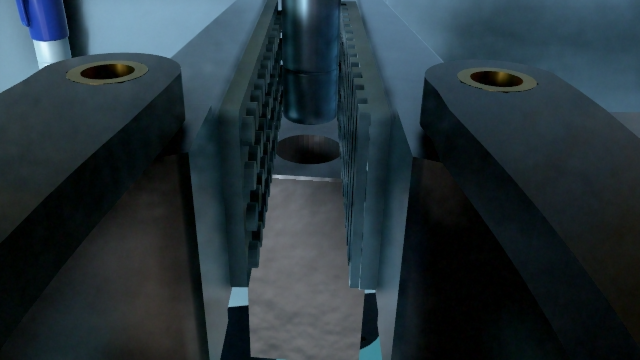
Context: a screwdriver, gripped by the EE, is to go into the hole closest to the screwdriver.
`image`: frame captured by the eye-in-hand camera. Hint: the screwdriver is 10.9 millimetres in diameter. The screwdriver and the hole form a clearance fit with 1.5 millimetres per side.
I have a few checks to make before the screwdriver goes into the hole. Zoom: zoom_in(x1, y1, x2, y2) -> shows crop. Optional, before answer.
zoom_in(190, 0, 440, 250)
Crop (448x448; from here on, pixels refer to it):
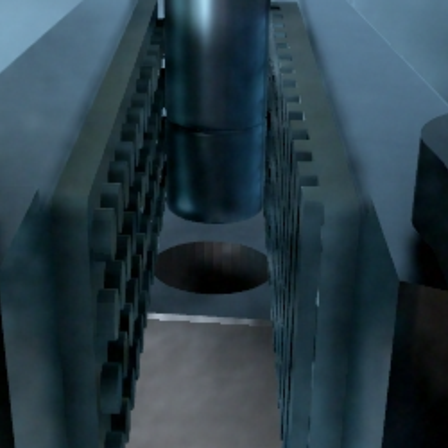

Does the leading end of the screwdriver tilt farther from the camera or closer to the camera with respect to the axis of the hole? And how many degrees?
0 degrees

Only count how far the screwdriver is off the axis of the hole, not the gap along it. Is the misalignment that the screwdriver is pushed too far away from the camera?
Yes

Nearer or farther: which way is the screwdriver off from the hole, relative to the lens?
Farther
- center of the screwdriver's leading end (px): (215, 205)
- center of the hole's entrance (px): (212, 266)
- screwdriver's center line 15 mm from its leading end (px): (216, 73)
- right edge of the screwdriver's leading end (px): (263, 206)
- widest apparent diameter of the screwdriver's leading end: 97 px
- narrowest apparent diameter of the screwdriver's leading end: 37 px
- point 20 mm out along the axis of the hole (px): (216, 90)
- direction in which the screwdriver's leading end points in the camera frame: [-0.02, 0.87, 0.49]
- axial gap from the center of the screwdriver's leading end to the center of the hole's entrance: 6 mm
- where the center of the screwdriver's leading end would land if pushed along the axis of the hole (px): (214, 254)
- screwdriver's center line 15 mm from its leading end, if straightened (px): (217, 73)
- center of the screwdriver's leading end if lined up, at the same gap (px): (213, 216)
